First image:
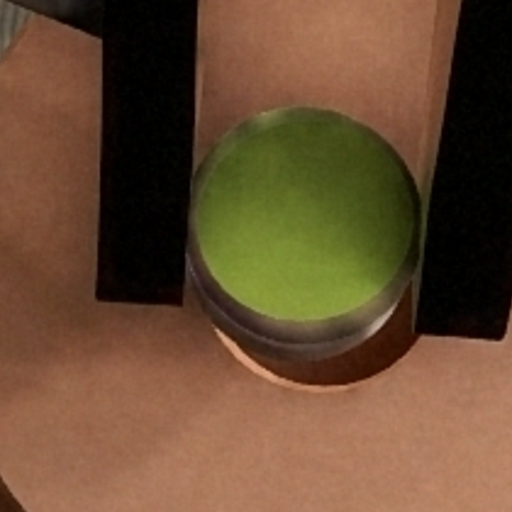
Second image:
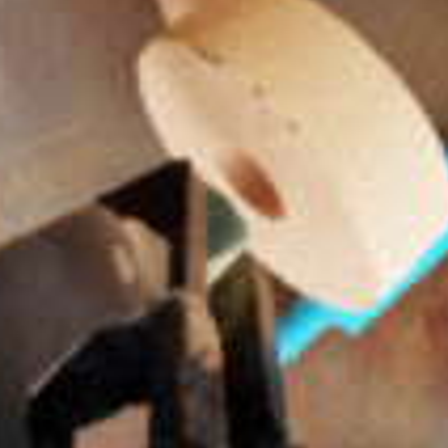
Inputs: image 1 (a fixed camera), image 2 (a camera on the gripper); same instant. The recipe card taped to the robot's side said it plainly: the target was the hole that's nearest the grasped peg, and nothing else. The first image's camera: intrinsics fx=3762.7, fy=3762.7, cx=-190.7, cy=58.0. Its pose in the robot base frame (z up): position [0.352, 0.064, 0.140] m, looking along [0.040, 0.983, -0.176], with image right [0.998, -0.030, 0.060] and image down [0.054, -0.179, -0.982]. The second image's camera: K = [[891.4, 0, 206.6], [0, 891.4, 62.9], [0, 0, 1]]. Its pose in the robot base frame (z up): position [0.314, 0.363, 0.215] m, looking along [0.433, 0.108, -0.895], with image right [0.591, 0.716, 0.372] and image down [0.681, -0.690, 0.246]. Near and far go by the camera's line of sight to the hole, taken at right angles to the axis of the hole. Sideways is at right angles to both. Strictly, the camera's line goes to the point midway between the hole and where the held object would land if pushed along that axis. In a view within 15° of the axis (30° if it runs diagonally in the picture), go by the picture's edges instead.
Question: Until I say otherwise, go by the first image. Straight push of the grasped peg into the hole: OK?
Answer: Not yet. Swing the grasped peg's rear end 3.5 degrees left and 6.6 degrees down in the image, pivoting on its leading end. Shift the grasped peg 1.6 mm right and 2.0 mm down in the image. Then slide it straight in.
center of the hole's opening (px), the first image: (320, 272)
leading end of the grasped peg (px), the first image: (296, 250)
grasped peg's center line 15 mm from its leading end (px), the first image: (301, 229)
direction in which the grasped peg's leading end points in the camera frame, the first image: [0.10, 0.16, 0.98]
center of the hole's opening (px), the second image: (247, 180)
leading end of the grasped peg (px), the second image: (212, 207)
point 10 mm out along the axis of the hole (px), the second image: (210, 213)
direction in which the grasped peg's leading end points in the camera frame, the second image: [0.64, -0.62, 0.45]
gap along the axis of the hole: 9.7 mm
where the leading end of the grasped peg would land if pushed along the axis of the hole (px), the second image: (248, 175)
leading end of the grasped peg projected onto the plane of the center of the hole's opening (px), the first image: (300, 249)

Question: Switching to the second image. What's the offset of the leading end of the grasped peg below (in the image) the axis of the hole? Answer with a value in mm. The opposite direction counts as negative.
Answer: -0.5
